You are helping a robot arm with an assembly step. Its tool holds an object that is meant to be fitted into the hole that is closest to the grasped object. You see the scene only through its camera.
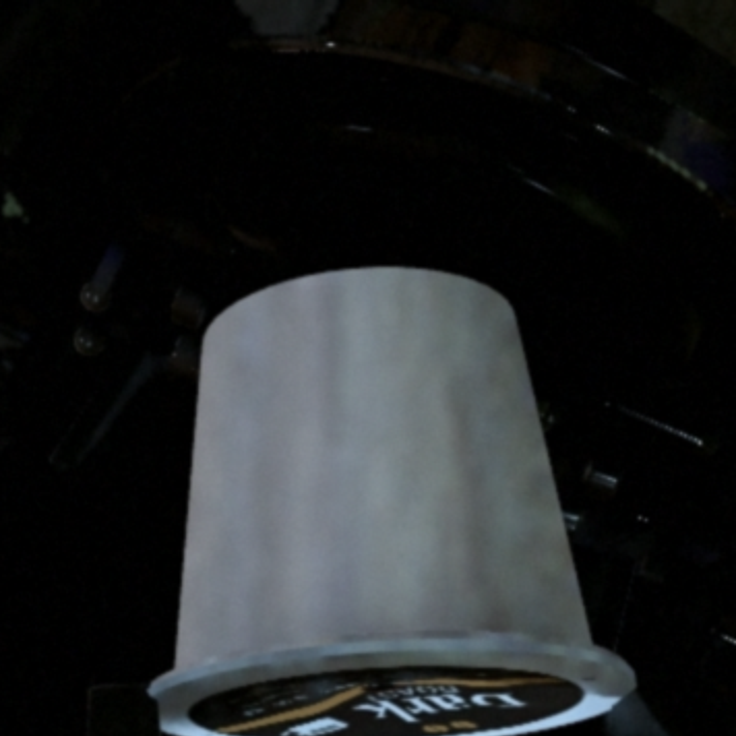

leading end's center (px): [357, 339]
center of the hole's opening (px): [438, 283]
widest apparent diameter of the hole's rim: 370 px
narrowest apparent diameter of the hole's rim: 161 px
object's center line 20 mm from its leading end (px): [369, 503]
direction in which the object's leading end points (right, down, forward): [-0.02, -0.95, 0.32]
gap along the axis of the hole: 17 mm
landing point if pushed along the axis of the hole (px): [414, 214]
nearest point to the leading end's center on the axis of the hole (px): [386, 401]
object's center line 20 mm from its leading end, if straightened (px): [288, 490]
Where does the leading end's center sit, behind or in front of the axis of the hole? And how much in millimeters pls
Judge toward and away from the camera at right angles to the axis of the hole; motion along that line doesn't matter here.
15 mm in front
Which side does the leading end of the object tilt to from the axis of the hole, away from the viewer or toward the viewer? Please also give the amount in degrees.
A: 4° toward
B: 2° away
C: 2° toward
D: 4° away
D
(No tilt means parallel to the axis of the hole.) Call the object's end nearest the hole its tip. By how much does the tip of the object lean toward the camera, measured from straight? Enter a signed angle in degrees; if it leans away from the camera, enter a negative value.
-4°
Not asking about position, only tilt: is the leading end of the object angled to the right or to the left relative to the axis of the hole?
left
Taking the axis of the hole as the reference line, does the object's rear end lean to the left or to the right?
right
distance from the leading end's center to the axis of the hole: 16 mm
